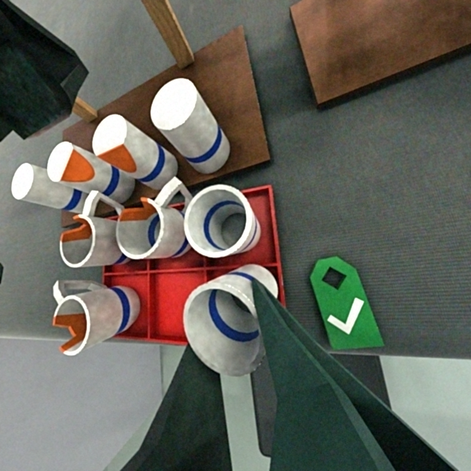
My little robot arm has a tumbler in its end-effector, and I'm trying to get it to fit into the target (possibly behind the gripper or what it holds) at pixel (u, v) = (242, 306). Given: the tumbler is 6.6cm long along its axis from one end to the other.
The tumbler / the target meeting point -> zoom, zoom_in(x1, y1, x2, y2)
zoom_in(160, 200, 360, 400)
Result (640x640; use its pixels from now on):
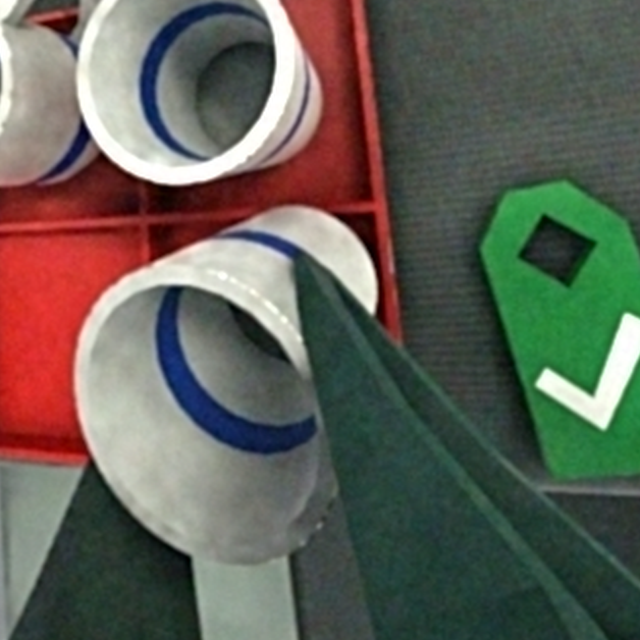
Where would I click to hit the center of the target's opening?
(263, 341)
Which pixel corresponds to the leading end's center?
(300, 280)
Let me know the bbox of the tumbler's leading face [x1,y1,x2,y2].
[232, 206, 376, 355]
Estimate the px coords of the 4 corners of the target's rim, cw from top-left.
(146, 223), (375, 210), (405, 487), (159, 463)
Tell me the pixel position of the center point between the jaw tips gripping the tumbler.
(226, 328)
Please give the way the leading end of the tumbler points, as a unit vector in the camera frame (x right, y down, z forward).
[0.39, -0.04, 0.92]
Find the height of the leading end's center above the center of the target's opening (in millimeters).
6 mm
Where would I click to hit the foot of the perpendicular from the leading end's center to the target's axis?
(258, 348)
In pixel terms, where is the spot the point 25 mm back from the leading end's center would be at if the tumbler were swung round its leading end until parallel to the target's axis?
(281, 302)
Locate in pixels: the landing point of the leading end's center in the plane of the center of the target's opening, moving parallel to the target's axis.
(303, 276)
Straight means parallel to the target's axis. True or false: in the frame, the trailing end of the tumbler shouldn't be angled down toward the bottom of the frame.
True
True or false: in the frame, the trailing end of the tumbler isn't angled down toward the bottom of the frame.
False
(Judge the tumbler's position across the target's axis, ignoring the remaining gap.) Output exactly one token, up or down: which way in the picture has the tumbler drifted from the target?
up
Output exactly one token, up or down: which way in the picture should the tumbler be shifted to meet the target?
down
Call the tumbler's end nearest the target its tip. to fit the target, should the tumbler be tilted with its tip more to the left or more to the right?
left
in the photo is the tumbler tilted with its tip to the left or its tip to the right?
right
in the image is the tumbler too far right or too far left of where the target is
too far right
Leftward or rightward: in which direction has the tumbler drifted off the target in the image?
Rightward
